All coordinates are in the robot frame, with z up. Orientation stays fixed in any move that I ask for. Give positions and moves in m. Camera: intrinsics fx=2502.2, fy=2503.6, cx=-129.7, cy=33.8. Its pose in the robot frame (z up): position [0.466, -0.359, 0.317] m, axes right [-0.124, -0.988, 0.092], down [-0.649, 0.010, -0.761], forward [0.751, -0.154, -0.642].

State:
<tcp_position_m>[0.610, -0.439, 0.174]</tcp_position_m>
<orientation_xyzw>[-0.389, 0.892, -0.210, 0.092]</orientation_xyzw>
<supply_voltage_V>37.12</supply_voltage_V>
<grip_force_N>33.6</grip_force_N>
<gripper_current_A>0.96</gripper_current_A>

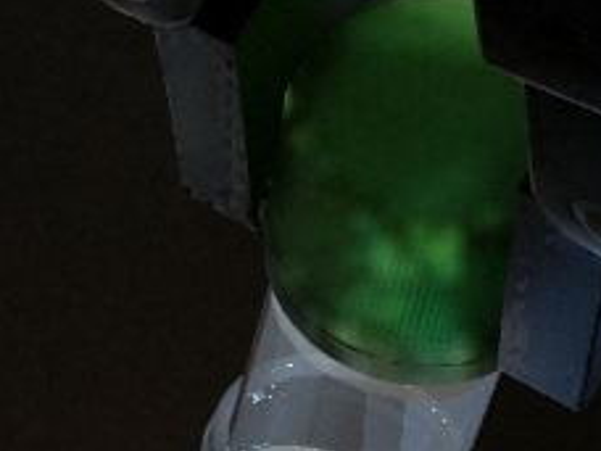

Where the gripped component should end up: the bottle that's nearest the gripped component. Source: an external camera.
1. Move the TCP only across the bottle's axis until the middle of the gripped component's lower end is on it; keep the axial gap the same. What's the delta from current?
[-0.001, 0.001, 0.000]

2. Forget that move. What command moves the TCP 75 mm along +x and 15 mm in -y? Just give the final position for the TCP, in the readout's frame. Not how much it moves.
[0.685, -0.454, 0.174]
